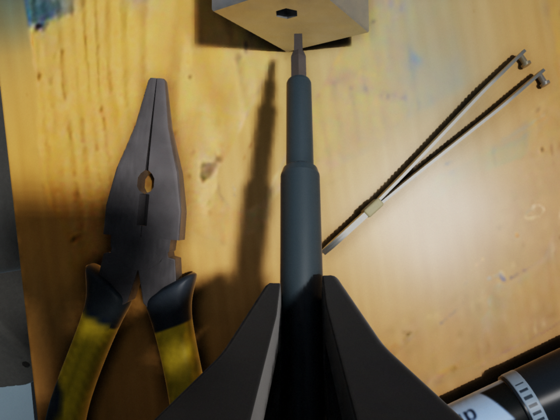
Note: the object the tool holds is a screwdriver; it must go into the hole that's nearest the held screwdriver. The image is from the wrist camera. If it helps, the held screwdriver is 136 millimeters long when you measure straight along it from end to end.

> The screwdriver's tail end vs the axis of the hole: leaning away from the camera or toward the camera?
Toward
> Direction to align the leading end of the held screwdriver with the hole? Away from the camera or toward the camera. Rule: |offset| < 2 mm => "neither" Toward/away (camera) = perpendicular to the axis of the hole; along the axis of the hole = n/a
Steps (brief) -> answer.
Leading end at x=298, y=34, hole at x=286, y=13
Gap along the axis ≈ 5.2 mm
Pushed straight in, it lands at x=297, y=17
Its miss has a component of 3.8 px away from the camera
Scale that way ≈ 1.42 px/mm
Offset = 3.8 / 1.42 = 2.7 mm
=> Toward
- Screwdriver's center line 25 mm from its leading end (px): x=299, y=103
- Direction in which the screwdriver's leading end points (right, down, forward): [0.00, -0.92, 0.38]
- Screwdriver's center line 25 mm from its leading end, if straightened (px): x=299, y=116
